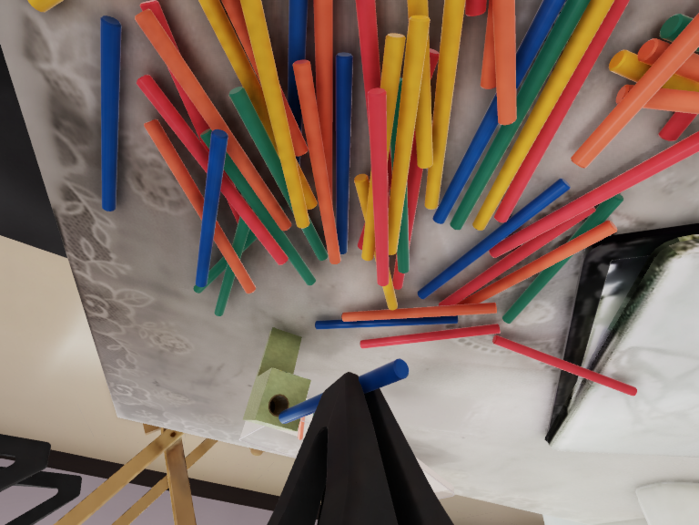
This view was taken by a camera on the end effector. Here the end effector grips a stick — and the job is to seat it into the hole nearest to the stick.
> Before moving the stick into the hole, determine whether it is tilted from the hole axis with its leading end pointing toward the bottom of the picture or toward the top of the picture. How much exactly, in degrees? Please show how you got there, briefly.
Leading end at (284, 417)
50 mm back along its center line: (349, 390)
If it were straight, that would be at (326, 416)
The difference has a component of 26.8 px toward the top of the picture
At about 3.79 px/mm, that's 26.8 / 3.79 = 7.1 mm
Its rear end leans asin(7.1 / 50) = 8° that way, so its leading end points toward the bottom of the picture
Answer: down, 8 deg
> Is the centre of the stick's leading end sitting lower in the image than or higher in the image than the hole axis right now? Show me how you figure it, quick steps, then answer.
Leading end at (284, 417), hole at (278, 405)
Gap along the axis ≈ 6.4 mm
Pushed straight in, it lands at (280, 417)
Its miss has a component of 12.1 px toward the bottom of the picture
Scale that way ≈ 2.64 px/mm
Offset = 12.1 / 2.64 = 4.6 mm
Answer: lower
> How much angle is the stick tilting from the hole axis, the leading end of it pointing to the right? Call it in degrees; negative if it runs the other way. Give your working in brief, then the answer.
Leading end at (284, 417)
50 mm back along its center line: (349, 390)
If it were straight, that would be at (326, 416)
The difference has a component of 24.2 px to the right
At about 3.28 px/mm, that's 24.2 / 3.28 = 7.4 mm
Its rear end leans asin(7.4 / 50) = 9° that way, so its leading end points to the left
Answer: -9
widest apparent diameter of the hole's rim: 20 px
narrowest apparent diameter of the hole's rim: 18 px
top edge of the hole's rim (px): (279, 395)
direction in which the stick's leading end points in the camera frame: [-0.52, 0.48, 0.71]
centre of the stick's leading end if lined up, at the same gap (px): (282, 404)
